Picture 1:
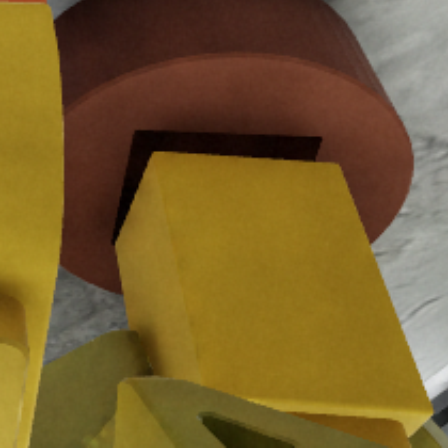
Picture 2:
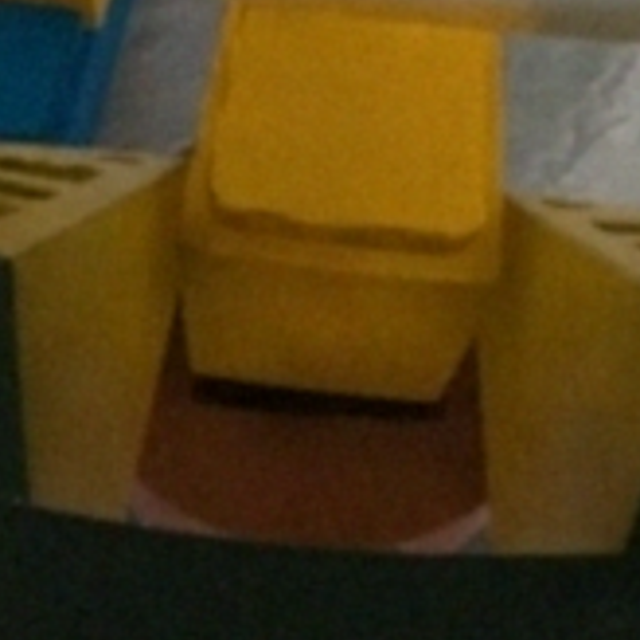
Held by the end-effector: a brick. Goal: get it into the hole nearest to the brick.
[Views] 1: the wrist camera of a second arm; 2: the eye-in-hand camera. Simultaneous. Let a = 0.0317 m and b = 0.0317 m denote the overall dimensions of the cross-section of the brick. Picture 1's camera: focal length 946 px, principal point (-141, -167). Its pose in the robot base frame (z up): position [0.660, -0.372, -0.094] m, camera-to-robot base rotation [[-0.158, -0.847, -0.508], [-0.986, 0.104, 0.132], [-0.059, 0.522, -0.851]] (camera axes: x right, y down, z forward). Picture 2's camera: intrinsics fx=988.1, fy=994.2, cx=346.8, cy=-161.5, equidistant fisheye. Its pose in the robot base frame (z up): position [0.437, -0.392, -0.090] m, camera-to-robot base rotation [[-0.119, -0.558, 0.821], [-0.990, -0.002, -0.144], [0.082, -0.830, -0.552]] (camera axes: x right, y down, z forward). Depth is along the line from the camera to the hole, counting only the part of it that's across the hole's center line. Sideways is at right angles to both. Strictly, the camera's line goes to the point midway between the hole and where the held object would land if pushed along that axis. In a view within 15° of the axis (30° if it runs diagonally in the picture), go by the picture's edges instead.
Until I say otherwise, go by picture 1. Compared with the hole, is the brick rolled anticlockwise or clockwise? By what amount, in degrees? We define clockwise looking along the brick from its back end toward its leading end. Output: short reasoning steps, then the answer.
Across its leading end, its midline runs from (132, 200) to (309, 212)
Matched to the hole, that would run from (131, 203) to (310, 209)
So it's rolled about 3° clockwise
Final answer: Clockwise, 3°
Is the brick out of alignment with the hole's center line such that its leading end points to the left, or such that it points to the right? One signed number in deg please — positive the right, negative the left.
2
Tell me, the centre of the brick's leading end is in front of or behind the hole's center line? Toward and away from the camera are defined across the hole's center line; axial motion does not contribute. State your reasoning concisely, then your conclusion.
Picture 1: leading end at (220, 206), hole at (211, 193)
Picture 2: leading end at (327, 281), hole at (323, 308)
Let g be the gap along the axis, d the offset away from picture 1's camera, and s the offset to the right in picture 1
s ≈ 0.9 mm
In picture 1 it looks 2.3 mm out along the axis: 0.8 g + 0.6 d = 2.3
In picture 2 it looks 3.8 mm out along the axis: 0.49 g - 0.79 d + 0.37 s = 3.8
Solving: g = 4.2 mm, d = -1.8 mm
Final answer: In front
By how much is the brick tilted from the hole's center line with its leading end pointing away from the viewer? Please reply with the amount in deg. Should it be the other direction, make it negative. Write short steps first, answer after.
Leading end at (220, 206)
30 mm back along its center line: (268, 386)
If it were straight, that would be at (272, 374)
The difference has a component of 12.5 px away from the viewer
At about 3.62 px/mm, that's 12.5 / 3.62 = 3.5 mm
Its back end leans asin(3.5 / 30) = 7° that way, so its leading end points toward the viewer
Final answer: -7
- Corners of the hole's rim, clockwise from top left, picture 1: (134, 129), (323, 136), (282, 252), (110, 245)
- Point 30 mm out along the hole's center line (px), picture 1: (260, 354)
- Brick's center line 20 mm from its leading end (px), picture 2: (338, 214)
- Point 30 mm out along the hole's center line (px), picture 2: (340, 182)
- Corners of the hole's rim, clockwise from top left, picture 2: (217, 204), (437, 220), (444, 420), (190, 403)
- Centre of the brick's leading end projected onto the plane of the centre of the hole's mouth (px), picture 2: (325, 296)
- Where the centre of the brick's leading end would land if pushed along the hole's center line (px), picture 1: (214, 186)
